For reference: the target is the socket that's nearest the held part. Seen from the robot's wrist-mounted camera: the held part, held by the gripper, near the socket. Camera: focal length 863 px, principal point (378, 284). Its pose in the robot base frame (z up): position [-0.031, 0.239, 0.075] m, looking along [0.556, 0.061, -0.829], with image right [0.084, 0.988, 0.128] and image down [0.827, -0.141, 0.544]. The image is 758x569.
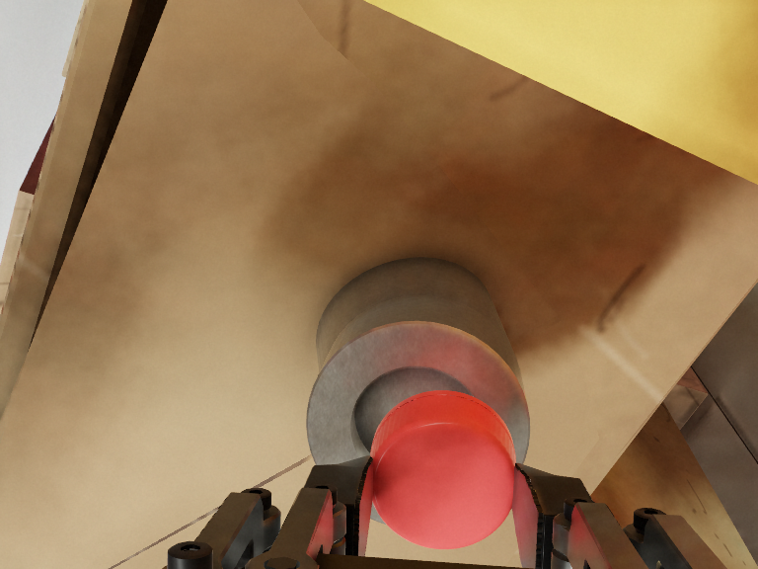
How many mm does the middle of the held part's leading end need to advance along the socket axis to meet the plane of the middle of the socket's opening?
30 mm
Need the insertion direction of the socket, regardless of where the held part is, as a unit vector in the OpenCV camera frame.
[0.09, -0.24, 0.97]
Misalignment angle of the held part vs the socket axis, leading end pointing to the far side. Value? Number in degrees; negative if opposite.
-2.6
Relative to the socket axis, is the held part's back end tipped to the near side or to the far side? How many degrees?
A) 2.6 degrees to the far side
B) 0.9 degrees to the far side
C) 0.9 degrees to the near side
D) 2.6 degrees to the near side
A
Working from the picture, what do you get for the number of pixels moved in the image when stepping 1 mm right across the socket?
3.2
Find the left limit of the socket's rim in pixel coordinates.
(350, 423)
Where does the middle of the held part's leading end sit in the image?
(442, 455)
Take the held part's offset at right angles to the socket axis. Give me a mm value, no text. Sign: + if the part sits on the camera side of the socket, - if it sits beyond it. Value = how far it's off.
6
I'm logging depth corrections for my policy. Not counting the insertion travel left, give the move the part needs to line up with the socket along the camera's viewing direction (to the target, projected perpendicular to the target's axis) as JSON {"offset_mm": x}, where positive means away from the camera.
{"offset_mm": 6}
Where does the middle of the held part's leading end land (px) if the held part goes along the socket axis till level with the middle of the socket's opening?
(444, 414)
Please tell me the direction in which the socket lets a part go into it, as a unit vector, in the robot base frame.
[0.35, 0.18, -0.92]
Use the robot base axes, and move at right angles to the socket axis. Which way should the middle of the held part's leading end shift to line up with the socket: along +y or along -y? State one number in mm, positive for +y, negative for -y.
-9
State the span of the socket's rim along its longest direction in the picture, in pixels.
134
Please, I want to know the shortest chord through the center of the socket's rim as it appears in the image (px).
123
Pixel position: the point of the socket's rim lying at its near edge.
(421, 366)
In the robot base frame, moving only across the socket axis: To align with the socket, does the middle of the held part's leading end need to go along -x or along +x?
+x
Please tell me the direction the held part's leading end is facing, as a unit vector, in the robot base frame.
[0.30, 0.17, -0.94]
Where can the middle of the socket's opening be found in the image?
(416, 429)
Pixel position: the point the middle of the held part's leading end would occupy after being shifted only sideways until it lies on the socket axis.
(411, 471)
